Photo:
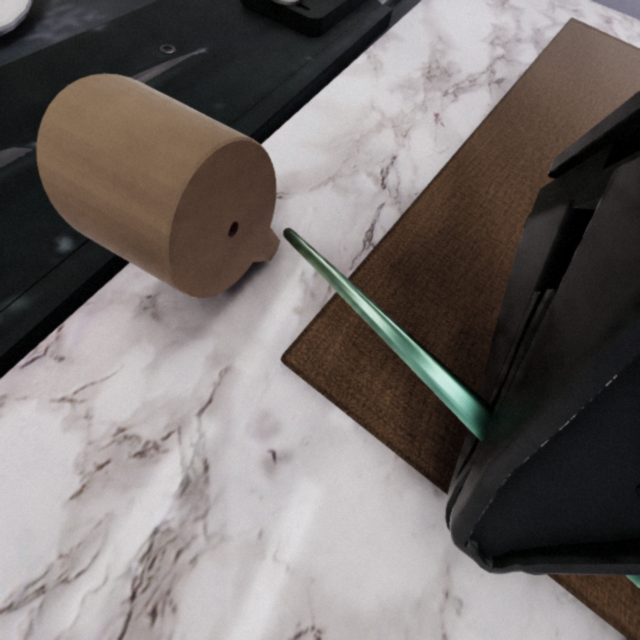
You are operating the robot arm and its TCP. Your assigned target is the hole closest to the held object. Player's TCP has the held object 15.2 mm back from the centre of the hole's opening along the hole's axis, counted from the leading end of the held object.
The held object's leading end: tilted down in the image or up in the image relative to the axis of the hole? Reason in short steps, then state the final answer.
Leading end at (284, 230)
50 mm back along its center line: (425, 363)
If it were straight, that would be at (454, 321)
The difference has a component of 50.4 px down in the image
At about 4.09 px/mm, that's 50.4 / 4.09 = 12.3 mm
Its rear end leans asin(12.3 / 50) = 14° that way, so its leading end points up in the image
Answer: up
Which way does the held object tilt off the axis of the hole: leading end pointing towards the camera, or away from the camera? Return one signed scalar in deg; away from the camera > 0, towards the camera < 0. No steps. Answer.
6
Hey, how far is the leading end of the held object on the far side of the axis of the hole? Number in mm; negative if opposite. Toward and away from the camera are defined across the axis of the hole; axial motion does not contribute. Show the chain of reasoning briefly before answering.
Leading end at (284, 230), hole at (233, 229)
Gap along the axis ≈ 15.2 mm
Pushed straight in, it lands at (237, 204)
Its miss has a component of 6.2 px towards the camera
Scale that way ≈ 1.99 px/mm
Offset = 6.2 / 1.99 = 3.1 mm
Answer: -3.1
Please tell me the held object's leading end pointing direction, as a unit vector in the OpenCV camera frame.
[-0.70, -0.70, 0.13]
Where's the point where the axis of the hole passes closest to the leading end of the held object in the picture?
(277, 253)
